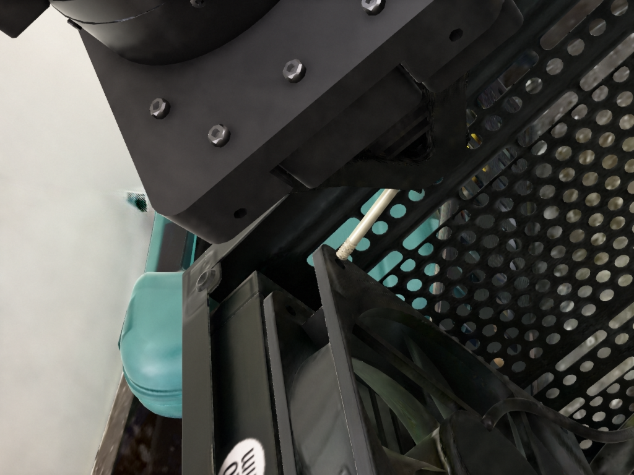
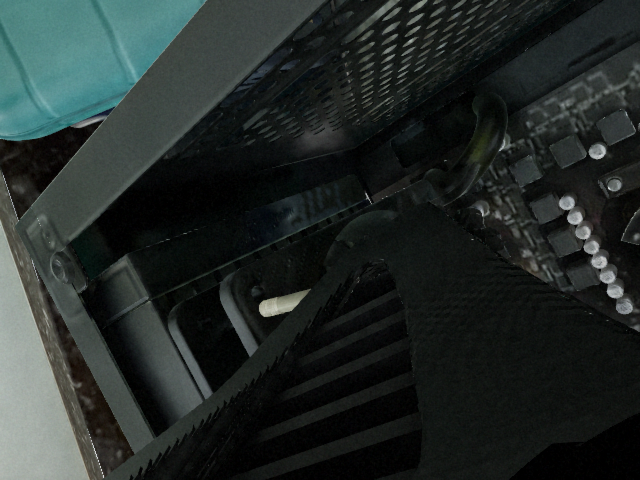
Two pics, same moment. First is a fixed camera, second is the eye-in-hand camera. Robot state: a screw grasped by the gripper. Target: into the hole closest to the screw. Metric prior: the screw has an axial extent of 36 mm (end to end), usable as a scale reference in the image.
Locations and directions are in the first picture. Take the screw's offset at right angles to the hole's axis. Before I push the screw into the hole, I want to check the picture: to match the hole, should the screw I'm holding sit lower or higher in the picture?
lower

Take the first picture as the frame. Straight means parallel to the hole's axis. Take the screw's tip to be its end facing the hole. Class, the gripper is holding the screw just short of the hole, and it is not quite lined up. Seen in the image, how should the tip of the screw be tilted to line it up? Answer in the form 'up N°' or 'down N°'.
up 8.6°

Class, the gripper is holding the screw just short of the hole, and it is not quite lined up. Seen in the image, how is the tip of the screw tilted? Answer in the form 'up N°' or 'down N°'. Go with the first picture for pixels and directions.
down 8.6°

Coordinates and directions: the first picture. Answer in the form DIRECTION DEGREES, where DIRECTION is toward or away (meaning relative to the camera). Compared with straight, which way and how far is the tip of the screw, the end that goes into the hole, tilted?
away 11.7

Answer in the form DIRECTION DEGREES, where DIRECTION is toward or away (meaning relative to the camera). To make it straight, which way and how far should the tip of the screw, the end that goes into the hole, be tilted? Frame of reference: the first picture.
toward 11.7

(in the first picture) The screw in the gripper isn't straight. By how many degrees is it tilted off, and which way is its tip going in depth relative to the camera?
11.7°, tip away from the camera

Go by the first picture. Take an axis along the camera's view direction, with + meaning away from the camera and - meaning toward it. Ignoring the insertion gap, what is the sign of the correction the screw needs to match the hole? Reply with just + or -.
+

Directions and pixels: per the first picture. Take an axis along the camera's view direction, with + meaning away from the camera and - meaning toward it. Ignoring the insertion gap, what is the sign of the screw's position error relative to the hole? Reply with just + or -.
-

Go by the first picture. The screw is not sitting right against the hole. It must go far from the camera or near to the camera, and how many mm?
Far from the camera, by 4.2 mm.
